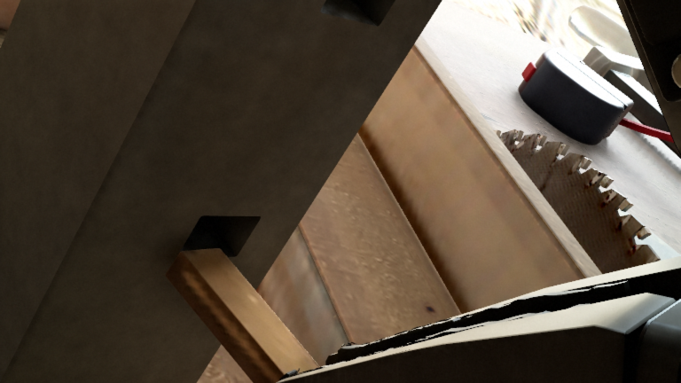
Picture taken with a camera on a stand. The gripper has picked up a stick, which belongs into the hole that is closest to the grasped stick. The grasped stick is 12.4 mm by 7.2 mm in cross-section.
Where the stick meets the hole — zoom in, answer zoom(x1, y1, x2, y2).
zoom(30, 93, 320, 383)
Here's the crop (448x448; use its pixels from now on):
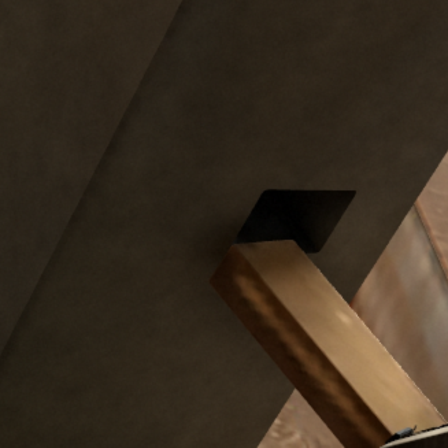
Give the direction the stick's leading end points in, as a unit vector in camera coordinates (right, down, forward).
[-0.64, -0.67, 0.38]
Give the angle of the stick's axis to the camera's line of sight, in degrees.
65°
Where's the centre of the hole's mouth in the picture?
(292, 222)
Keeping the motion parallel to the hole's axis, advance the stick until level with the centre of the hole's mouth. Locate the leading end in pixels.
(239, 244)
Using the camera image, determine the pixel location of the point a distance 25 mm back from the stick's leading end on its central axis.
(358, 387)
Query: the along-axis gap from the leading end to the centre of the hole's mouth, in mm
2.7 mm
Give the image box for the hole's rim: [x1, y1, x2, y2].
[225, 189, 358, 255]
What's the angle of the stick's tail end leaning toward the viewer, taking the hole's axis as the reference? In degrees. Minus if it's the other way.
-9
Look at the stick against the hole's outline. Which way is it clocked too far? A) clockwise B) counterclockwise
A
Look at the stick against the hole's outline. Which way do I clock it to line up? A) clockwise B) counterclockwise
B
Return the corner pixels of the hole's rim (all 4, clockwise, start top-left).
(263, 189), (358, 190), (319, 252), (225, 255)
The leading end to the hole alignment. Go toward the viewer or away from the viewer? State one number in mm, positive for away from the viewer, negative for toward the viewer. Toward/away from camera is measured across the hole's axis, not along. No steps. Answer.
3.1
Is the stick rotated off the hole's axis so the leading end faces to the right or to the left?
left
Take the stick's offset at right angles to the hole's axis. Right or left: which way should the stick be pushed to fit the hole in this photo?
It should be pushed to the right.
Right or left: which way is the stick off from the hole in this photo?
It's off to the left.
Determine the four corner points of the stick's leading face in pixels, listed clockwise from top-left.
(230, 243), (290, 234), (265, 270), (205, 281)
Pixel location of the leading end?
(248, 257)
